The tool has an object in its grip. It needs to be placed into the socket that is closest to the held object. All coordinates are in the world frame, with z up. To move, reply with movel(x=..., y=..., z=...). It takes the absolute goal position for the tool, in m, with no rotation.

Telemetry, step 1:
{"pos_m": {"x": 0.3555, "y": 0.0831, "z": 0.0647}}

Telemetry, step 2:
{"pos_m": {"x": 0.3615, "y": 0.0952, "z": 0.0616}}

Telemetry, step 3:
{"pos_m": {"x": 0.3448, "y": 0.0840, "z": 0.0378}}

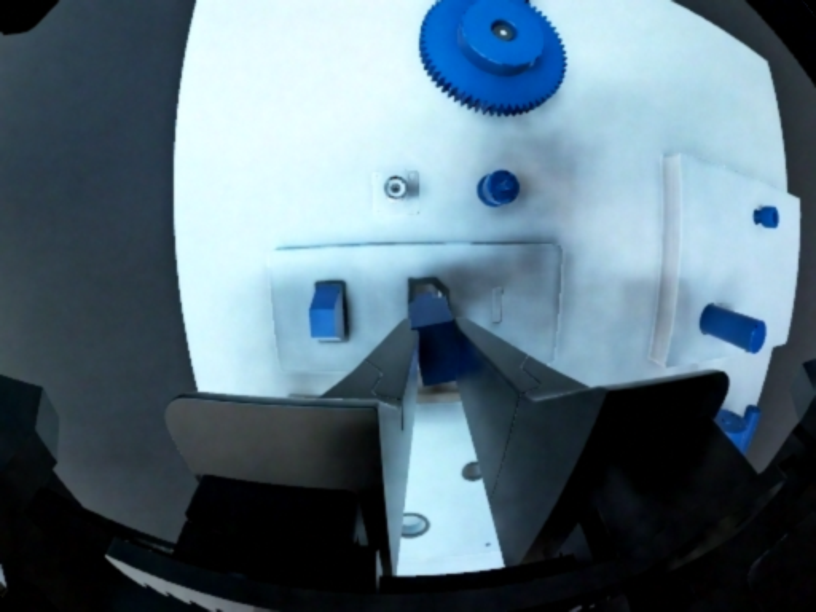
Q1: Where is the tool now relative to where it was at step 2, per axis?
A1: {"x": -0.0167, "y": -0.0112, "z": -0.0238}

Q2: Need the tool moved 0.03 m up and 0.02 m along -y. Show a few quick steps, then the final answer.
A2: Now at {"x": 0.3448, "y": 0.0840, "z": 0.0378}
Move by {"x": 0.0000, "y": -0.0200, "z": 0.0300}
x: 0.3448 + 0.0000 = 0.3448
y: 0.0840 - 0.0200 = 0.0640
z: 0.0378 + 0.0300 = 0.0678
Final answer: movel(x=0.3448, y=0.0640, z=0.0678)
